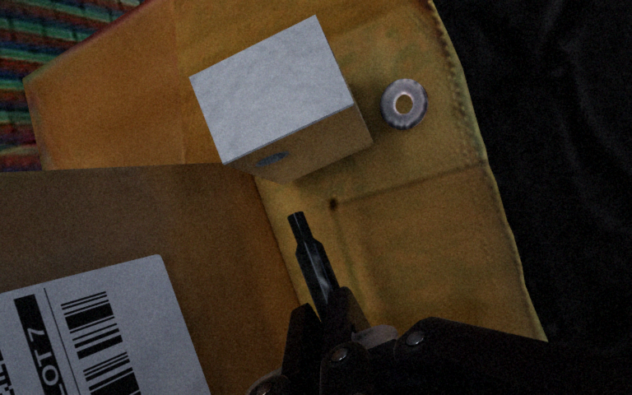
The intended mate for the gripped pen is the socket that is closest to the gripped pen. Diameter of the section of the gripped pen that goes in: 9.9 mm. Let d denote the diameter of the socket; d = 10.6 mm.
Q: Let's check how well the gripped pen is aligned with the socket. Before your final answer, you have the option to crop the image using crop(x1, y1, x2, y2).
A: crop(150, 90, 390, 330)
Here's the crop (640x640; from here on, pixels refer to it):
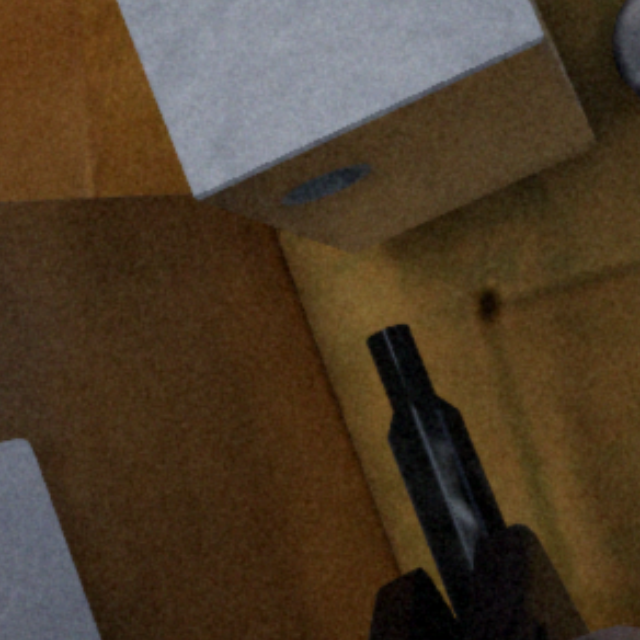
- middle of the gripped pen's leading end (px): [387, 334]
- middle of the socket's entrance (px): [326, 184]
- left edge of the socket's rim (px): [290, 199]
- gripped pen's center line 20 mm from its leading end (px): [443, 475]
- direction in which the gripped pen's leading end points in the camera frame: [-0.36, -0.88, 0.30]
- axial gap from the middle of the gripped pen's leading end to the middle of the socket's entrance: 23.3 mm
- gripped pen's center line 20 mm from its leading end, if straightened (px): [445, 477]
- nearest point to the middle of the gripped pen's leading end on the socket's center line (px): [390, 340]
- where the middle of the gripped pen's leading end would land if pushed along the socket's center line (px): [321, 172]

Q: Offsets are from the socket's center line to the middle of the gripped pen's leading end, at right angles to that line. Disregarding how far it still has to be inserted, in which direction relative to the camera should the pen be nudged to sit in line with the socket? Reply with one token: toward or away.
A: away

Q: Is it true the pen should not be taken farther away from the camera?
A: No

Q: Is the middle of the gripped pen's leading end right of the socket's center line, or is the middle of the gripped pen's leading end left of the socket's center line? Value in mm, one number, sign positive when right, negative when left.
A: 0.0

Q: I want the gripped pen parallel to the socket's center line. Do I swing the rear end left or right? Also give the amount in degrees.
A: 1° right

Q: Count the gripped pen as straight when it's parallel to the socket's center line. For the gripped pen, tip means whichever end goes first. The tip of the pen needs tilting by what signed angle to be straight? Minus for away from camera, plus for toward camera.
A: +10°

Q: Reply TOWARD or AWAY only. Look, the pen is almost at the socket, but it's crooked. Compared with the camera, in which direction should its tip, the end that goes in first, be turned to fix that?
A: TOWARD
